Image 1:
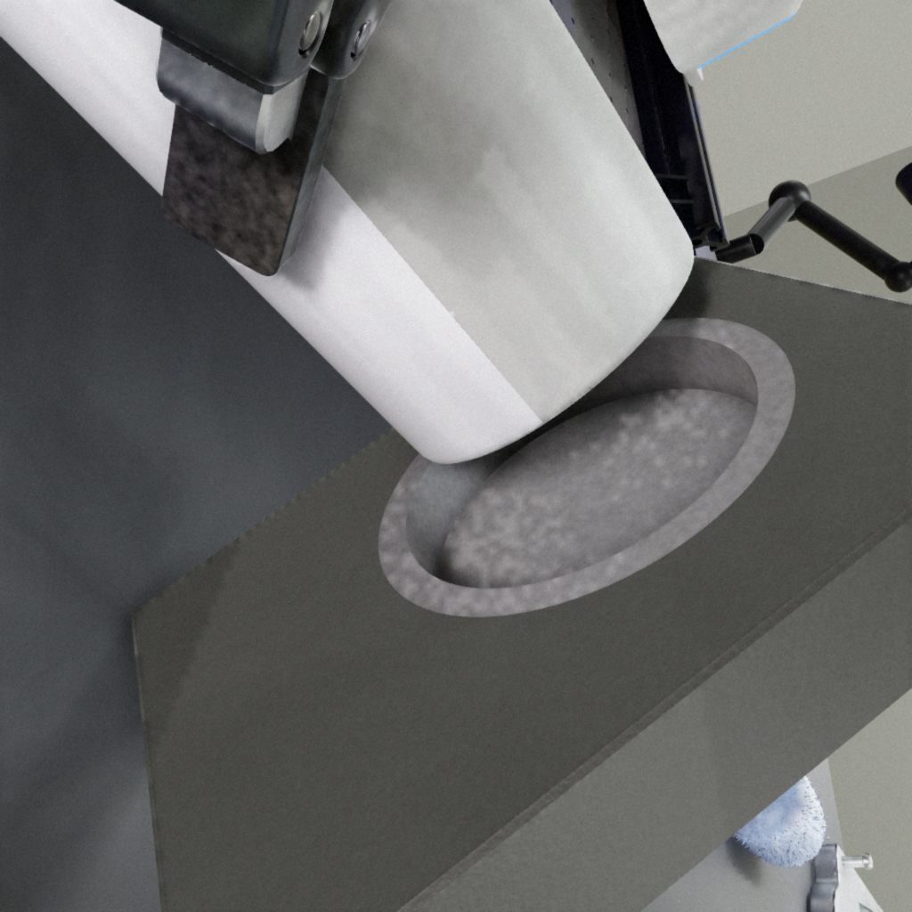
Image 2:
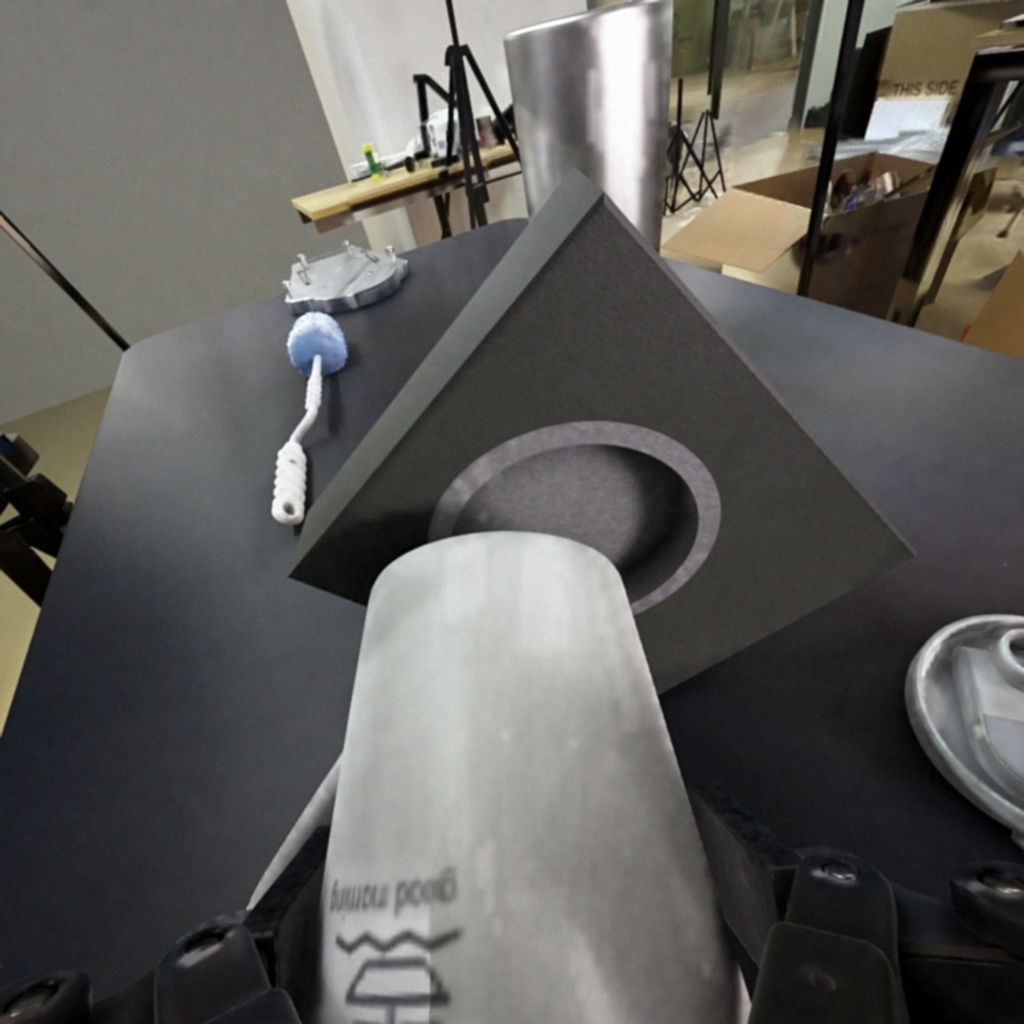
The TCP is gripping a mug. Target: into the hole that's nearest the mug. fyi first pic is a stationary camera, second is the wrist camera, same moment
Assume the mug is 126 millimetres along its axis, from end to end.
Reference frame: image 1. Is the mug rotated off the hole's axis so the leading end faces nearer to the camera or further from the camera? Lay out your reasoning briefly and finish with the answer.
If it were straight, the mug would be seen about 65° from end-on
It's seen about 72° from end-on
Its tail end leans 72 - 65 = 7° further from the camera, so its leading end points nearer to the camera
Answer: Nearer
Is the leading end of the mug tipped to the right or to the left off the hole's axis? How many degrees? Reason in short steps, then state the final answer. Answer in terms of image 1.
Leading end at (552, 350)
50 mm back along its center line: (402, 163)
If it were straight, that would be at (441, 140)
The difference has a component of 45.3 px to the left
At about 5.19 px/mm, that's 45.3 / 5.19 = 8.7 mm
Its tail end leans asin(8.7 / 50) = 10° that way, so its leading end points to the right
Answer: Right, 10 degrees
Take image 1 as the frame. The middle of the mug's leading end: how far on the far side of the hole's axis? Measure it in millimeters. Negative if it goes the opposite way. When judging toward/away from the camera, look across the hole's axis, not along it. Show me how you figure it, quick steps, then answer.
Image 1: leading end at (552, 350), hole at (569, 449)
Image 2: leading end at (498, 594), hole at (575, 547)
Let g be the gap along the axis, d the offset away from image 1's camera, and s the offset to the right in image 1
s ≈ 6.5 mm
In image 1 it looks 20.5 mm out along the axis: 0.86 g + 0.52 d - 0.01 s = 20.5
In image 2 it looks -25.1 mm across the axis (right is positive): -0.95 d - 0.3 s = -25.1
Solving: g = 9.2 mm, d = 24.4 mm
Answer: +24.4
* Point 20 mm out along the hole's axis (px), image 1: (525, 369)
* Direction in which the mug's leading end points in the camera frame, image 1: [0.63, 0.71, 0.33]
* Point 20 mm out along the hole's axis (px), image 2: (590, 601)
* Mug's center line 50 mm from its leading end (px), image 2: (513, 790)
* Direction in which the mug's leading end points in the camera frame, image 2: [-0.08, -0.81, 0.57]
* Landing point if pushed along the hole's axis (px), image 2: (496, 570)
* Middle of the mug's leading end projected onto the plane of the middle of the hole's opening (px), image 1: (570, 384)
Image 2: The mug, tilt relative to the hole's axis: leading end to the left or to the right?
Right
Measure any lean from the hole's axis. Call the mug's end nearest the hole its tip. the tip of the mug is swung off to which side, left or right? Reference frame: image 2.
right
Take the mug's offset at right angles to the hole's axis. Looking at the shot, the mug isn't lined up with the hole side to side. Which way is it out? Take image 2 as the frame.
Left
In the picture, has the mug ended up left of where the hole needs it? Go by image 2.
Yes
